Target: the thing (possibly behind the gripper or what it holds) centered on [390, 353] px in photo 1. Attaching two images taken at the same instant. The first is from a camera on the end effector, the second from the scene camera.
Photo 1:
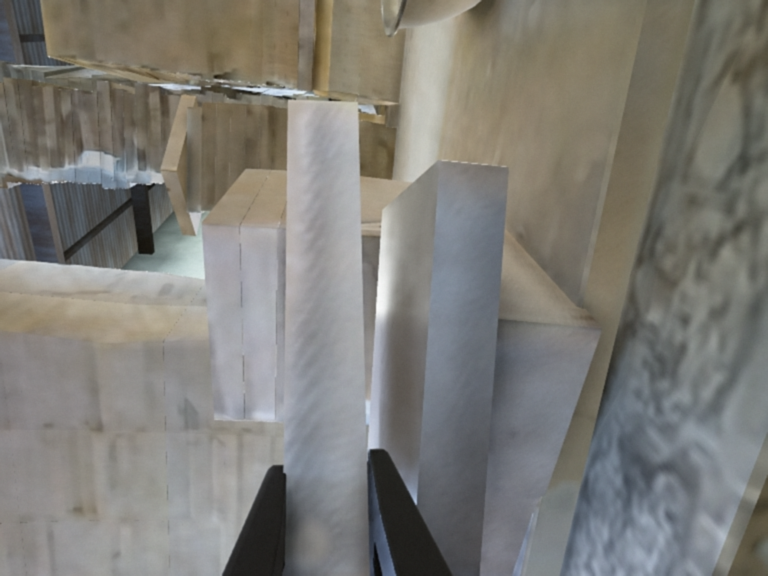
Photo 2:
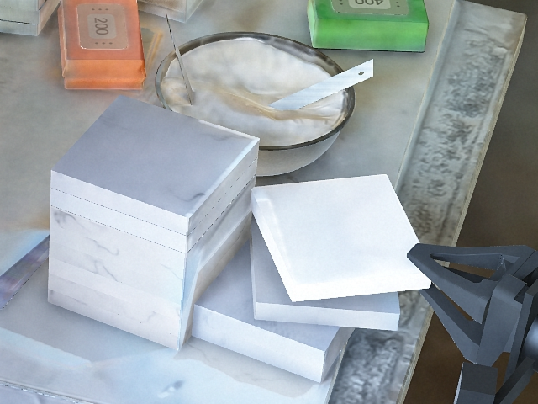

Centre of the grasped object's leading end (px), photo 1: (348, 352)
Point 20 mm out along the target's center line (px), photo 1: (325, 350)
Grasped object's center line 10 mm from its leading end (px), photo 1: (313, 353)
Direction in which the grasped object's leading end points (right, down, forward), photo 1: [0.99, 0.00, 0.13]
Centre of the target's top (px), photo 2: (323, 260)
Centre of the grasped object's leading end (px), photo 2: (338, 244)
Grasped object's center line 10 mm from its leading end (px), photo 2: (339, 234)
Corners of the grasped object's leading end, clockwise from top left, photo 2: (248, 203), (383, 188), (430, 287), (289, 305)
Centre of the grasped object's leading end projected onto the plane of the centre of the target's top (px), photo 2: (335, 260)
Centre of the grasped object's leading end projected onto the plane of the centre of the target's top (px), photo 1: (394, 354)
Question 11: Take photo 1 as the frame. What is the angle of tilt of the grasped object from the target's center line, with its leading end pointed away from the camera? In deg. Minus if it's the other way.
0
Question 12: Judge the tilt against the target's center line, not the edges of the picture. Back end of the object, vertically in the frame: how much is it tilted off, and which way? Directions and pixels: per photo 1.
4°, down
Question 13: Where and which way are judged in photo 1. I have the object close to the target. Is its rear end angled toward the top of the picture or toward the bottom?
Bottom
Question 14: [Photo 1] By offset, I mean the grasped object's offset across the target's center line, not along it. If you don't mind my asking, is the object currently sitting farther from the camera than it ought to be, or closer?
closer
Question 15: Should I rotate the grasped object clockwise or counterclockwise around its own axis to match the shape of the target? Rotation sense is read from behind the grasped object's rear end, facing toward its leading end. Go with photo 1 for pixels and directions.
Clockwise
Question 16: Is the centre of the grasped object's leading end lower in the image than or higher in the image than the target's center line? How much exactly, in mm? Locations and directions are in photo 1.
Lower, 0.3 mm
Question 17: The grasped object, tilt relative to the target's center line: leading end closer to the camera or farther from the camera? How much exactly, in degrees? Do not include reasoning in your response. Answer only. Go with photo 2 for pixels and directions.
Farther, 4 deg
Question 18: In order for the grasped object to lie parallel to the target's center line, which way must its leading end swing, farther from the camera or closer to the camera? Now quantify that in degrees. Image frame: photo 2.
Closer, 4 deg
